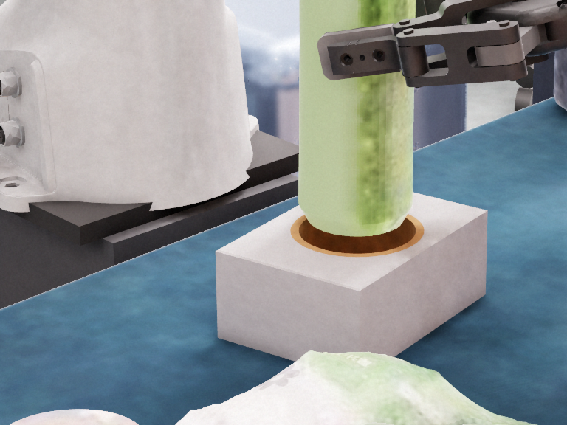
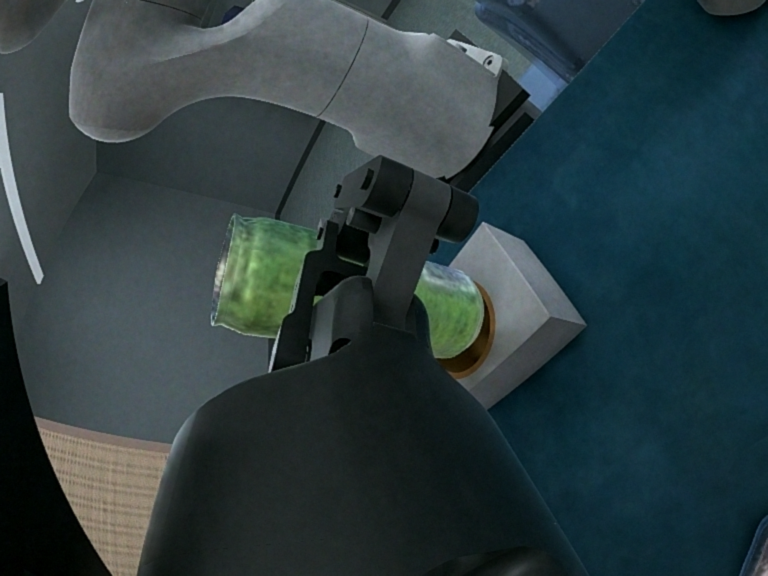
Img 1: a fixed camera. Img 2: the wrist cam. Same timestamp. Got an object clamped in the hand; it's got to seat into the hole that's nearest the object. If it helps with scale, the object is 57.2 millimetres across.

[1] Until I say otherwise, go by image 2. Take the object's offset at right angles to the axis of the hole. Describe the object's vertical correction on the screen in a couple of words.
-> Move it down
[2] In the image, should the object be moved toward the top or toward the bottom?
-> Bottom
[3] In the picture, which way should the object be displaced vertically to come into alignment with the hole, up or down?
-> Down
